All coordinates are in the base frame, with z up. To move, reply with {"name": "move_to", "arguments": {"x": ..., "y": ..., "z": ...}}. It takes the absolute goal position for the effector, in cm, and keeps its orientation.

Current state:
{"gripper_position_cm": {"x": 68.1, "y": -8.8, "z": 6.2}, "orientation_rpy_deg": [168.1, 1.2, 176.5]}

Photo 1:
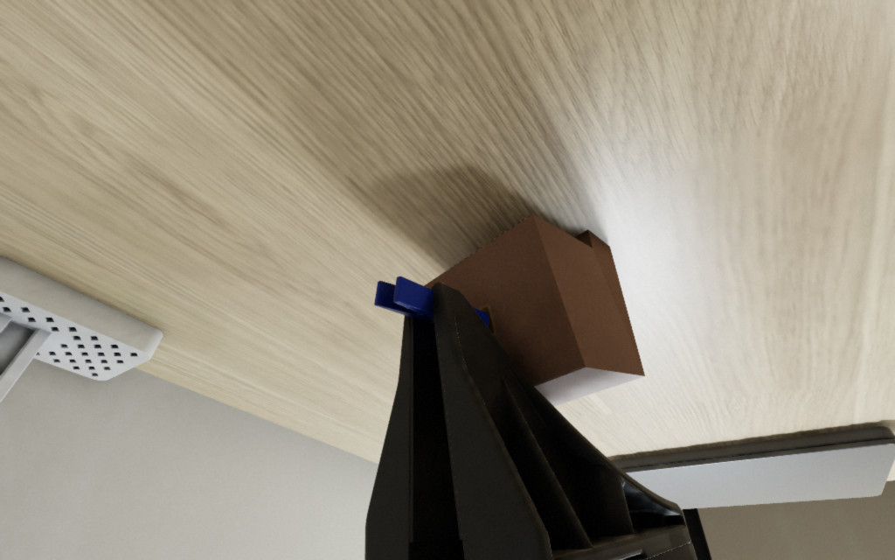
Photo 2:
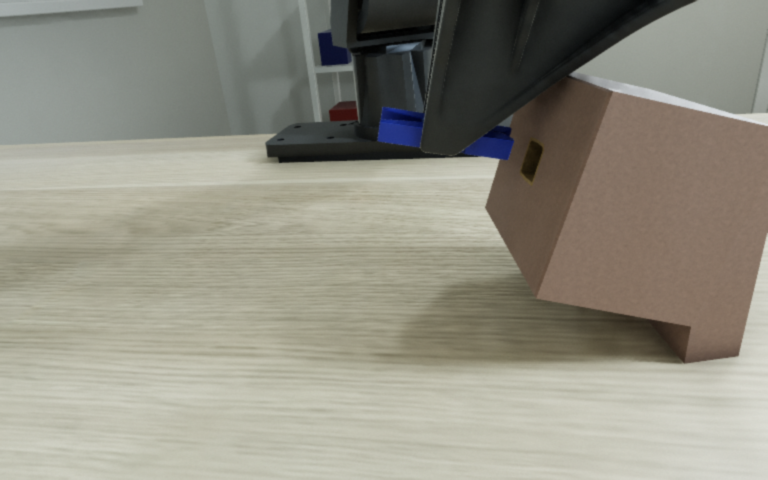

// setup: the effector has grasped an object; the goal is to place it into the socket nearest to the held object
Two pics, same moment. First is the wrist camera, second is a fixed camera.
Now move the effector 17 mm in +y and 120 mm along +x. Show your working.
Now at {"x": 68.1, "y": -8.8, "z": 6.2}
Move by {"x": 12.0, "y": 1.7, "z": 0.0}
x: 68.1 + 12.0 = 80.1
y: -8.8 + 1.7 = -7.1
z: 6.2 + 0.0 = 6.2
Answer: {"name": "move_to", "arguments": {"x": 80.1, "y": -7.1, "z": 6.2}}
